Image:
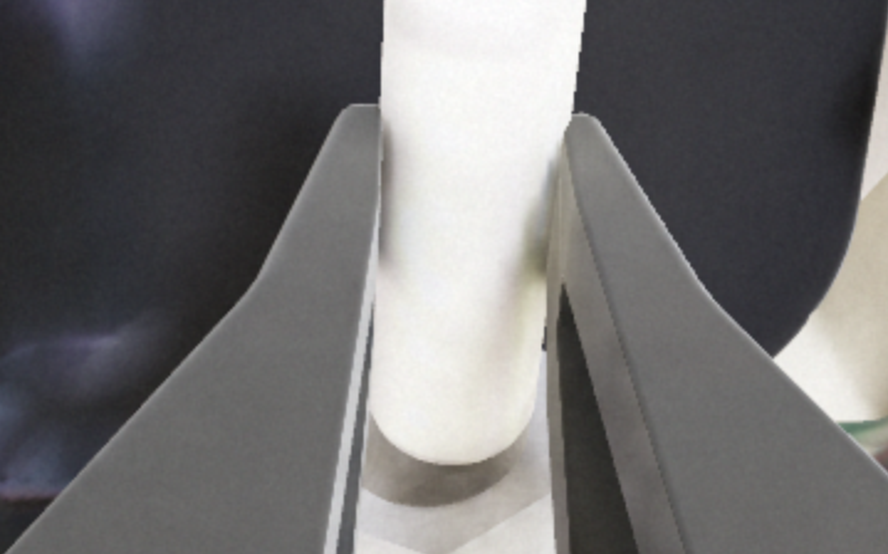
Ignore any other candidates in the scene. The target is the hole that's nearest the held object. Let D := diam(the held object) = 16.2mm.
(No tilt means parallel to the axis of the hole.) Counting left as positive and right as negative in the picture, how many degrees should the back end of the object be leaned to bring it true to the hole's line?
10°

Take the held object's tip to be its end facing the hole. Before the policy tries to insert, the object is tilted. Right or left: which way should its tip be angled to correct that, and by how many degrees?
Right, 10 degrees

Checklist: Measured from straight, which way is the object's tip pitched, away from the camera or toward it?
The tip is pitched 2° away from the camera.

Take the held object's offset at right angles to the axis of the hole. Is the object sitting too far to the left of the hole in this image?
No
